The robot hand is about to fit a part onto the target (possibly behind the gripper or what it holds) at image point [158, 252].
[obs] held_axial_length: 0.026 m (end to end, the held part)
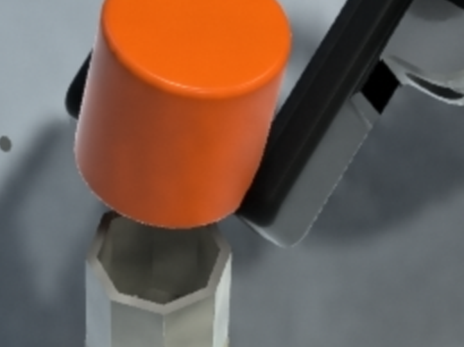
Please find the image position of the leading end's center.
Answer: (165, 161)
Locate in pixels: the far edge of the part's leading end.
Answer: (165, 93)
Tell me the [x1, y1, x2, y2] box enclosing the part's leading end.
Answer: [73, 92, 255, 231]
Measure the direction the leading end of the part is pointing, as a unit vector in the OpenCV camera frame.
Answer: [-0.17, 0.63, 0.76]
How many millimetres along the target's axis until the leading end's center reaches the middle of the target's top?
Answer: 8 mm
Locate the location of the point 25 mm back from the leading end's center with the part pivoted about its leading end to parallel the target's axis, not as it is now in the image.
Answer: (168, 46)
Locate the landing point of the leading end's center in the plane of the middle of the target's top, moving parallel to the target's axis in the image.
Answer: (164, 197)
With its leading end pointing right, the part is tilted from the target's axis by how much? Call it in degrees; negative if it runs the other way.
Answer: -7.9
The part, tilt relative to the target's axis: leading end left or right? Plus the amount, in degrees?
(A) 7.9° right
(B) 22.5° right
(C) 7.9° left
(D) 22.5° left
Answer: C
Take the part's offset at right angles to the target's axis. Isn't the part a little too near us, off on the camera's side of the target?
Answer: No
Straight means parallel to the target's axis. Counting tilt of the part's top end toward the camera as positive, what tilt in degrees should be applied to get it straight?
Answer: 6.9°
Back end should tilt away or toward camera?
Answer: toward
